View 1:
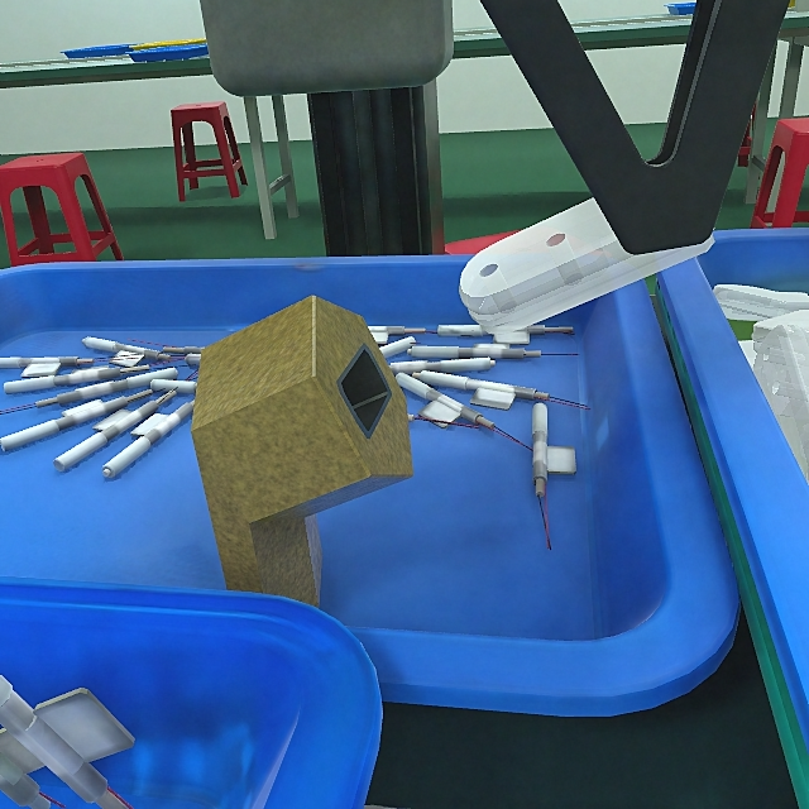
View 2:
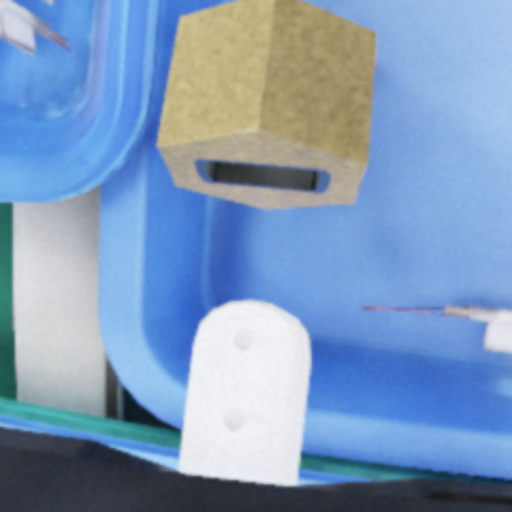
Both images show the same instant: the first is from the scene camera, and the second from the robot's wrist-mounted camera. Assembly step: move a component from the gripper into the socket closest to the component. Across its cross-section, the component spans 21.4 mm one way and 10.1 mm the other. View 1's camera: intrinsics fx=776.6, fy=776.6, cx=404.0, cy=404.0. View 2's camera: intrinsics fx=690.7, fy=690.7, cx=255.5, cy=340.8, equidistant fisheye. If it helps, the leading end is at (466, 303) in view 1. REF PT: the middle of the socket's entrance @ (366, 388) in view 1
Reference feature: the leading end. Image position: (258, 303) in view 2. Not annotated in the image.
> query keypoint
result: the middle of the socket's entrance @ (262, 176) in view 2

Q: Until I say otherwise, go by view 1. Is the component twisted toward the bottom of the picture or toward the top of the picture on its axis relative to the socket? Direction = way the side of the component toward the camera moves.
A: down
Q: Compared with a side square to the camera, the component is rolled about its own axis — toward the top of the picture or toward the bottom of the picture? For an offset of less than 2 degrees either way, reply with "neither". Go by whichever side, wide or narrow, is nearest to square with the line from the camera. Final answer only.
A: down
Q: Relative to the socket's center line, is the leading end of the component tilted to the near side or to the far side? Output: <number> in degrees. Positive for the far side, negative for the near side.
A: 0
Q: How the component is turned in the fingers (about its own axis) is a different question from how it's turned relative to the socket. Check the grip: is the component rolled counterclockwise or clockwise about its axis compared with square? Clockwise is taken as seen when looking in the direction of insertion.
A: counterclockwise
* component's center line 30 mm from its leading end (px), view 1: (603, 243)
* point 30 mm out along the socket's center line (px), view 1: (489, 335)
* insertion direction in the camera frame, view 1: [-0.87, 0.36, 0.33]
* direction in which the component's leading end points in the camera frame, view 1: [-0.88, 0.35, 0.33]
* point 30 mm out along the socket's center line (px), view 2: (245, 318)
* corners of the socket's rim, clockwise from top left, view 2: (203, 160), (320, 171), (318, 191), (210, 181)
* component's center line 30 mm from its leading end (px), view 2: (239, 463)
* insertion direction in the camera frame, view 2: [0.11, -0.99, 0.11]
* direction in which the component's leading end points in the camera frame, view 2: [0.11, -0.99, 0.10]
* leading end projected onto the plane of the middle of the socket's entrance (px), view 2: (274, 164)
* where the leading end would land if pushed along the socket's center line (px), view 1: (352, 354)
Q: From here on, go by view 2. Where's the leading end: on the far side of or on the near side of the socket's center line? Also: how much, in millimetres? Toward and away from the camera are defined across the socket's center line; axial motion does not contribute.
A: near side, 7.9 mm
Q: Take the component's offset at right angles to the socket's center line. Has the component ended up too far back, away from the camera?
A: No
